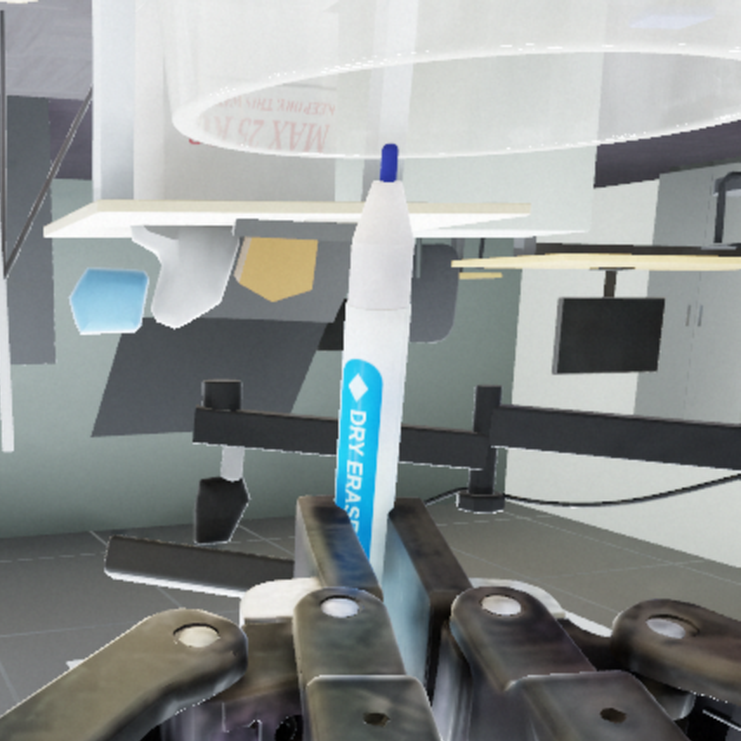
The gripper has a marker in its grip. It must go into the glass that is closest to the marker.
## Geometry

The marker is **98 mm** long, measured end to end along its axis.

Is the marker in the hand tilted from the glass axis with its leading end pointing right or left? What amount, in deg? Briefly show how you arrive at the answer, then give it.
Leading end at (390, 143)
50 mm back along its center line: (366, 479)
If it were straight, that would be at (380, 497)
The difference has a component of 17.3 px left
At about 6.52 px/mm, that's 17.3 / 6.52 = 2.7 mm
Its back end leans asin(2.7 / 50) = 3° that way, so its leading end points right
Answer: 3° right

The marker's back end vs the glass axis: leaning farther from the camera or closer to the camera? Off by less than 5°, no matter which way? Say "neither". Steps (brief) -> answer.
If it were straight, the marker would be seen about 82° from end-on
It's seen about 94° from end-on
Its back end leans 94 - 82 = 12° farther from the camera, so its leading end points closer to the camera
Answer: farther

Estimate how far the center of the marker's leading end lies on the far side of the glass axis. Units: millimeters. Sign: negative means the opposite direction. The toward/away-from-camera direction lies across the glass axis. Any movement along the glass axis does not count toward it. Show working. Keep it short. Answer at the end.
Leading end at (390, 143), glass at (470, 118)
Gap along the axis ≈ 1.7 mm
Pushed straight in, it lands at (391, 129)
Its miss has a component of 6.5 px farther from the camera
Scale that way ≈ 1.18 px/mm
Offset = 6.5 / 1.18 = 5.5 mm
Answer: 5.5

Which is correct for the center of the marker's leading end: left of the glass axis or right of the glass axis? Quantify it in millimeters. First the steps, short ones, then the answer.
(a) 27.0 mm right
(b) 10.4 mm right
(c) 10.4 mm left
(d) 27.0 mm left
Leading end at (390, 143), glass at (470, 118)
Gap along the axis ≈ 1.7 mm
Pushed straight in, it lands at (391, 129)
Its miss has a component of 79.3 px left
Scale that way ≈ 7.65 px/mm
Offset = 79.3 / 7.65 = 10.4 mm
Answer: c
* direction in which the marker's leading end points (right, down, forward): [-0.01, -0.90, -0.44]
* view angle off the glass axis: 81°
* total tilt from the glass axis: 12°
